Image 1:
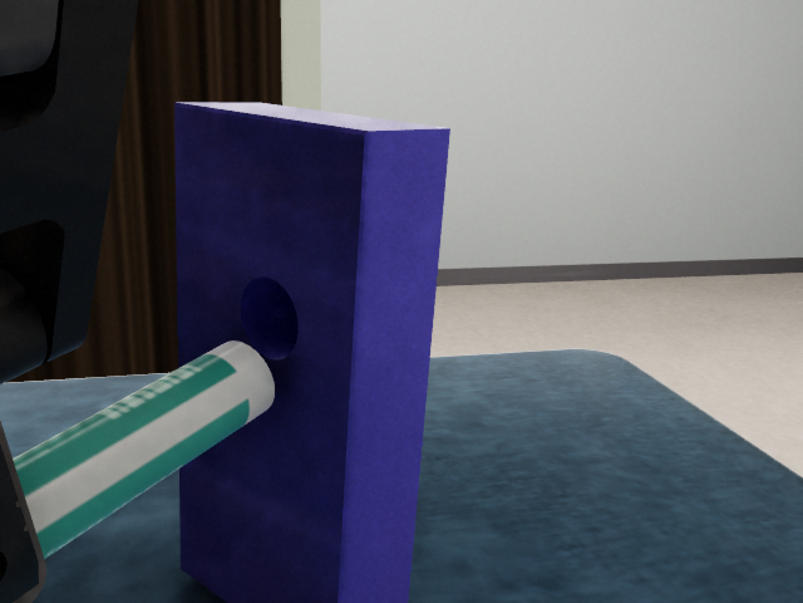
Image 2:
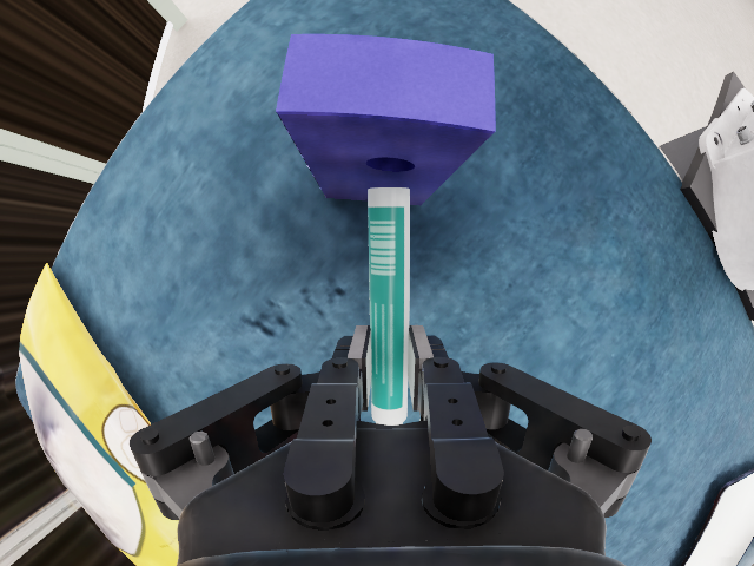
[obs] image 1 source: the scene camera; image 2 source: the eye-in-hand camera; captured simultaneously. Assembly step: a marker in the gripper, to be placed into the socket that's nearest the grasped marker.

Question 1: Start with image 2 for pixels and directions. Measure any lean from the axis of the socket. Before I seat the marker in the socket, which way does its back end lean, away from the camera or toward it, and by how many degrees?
Away from the camera, by 9 degrees.

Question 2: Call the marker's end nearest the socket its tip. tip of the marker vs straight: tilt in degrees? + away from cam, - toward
-9°

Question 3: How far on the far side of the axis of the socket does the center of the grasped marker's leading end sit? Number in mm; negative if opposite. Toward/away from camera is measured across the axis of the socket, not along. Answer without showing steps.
11.5

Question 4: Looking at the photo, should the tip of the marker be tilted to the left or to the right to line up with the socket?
To the right.

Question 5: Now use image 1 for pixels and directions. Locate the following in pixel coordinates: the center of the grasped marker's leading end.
[246, 376]

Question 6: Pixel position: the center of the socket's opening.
[268, 318]

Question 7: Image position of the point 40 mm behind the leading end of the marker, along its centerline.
[87, 472]

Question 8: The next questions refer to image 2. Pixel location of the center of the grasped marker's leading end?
[388, 188]

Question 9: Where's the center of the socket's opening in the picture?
[390, 164]

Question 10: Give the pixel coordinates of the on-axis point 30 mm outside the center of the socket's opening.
[384, 243]

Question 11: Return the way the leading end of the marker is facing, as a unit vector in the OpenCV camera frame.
[-0.01, -0.98, -0.21]

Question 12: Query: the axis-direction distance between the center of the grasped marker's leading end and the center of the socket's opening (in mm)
6.7 mm

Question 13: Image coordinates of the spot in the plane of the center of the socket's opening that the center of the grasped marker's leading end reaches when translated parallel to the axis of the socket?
[389, 172]

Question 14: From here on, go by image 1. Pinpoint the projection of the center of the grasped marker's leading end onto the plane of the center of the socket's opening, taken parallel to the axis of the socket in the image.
[269, 368]
